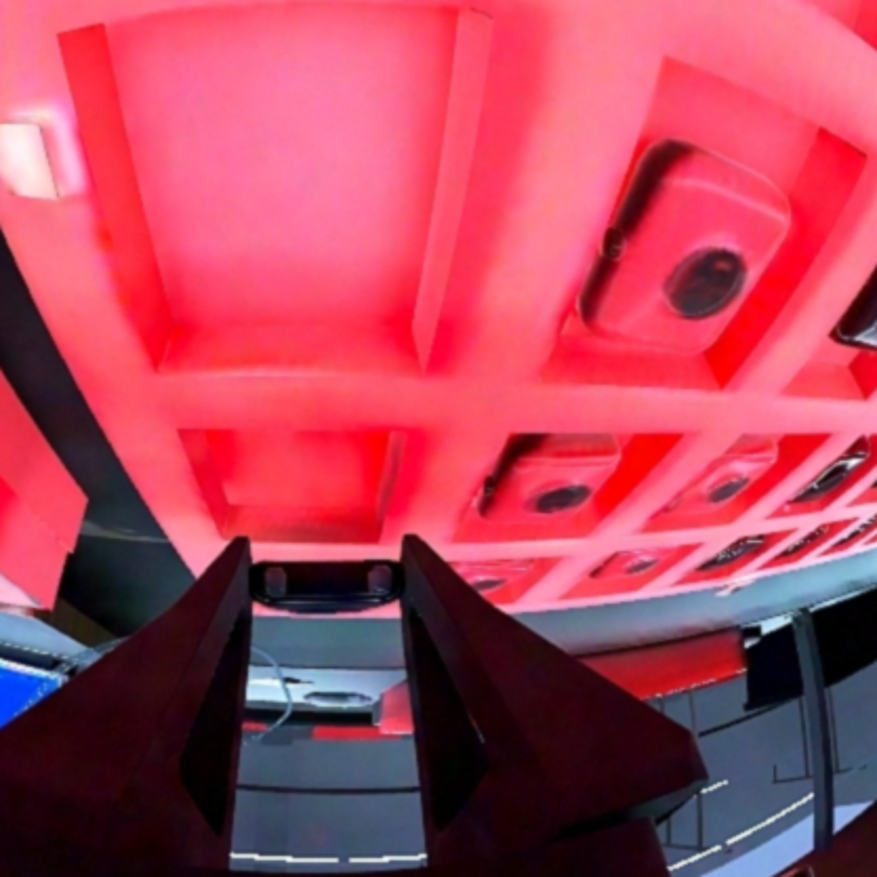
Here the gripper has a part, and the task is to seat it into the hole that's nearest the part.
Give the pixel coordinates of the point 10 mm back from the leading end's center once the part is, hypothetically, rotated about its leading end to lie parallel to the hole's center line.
[324, 609]
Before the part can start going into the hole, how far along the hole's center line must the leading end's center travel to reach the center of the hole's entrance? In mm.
18 mm
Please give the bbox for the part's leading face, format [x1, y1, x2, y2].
[243, 557, 410, 578]
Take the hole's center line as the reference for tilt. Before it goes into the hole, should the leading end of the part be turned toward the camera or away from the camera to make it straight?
away
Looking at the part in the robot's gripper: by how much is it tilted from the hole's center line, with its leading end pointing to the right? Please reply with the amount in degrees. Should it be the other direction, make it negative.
-2
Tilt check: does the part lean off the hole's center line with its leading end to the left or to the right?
Left
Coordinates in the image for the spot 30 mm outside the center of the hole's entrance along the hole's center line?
[289, 613]
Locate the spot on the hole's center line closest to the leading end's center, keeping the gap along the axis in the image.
[292, 563]
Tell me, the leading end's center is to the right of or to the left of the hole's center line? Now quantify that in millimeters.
8 mm right
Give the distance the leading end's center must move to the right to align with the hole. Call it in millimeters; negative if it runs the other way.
-8
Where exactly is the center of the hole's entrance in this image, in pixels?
[295, 497]
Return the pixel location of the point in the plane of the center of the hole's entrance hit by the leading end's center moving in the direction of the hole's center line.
[326, 506]
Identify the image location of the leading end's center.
[325, 570]
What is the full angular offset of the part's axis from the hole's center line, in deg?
13
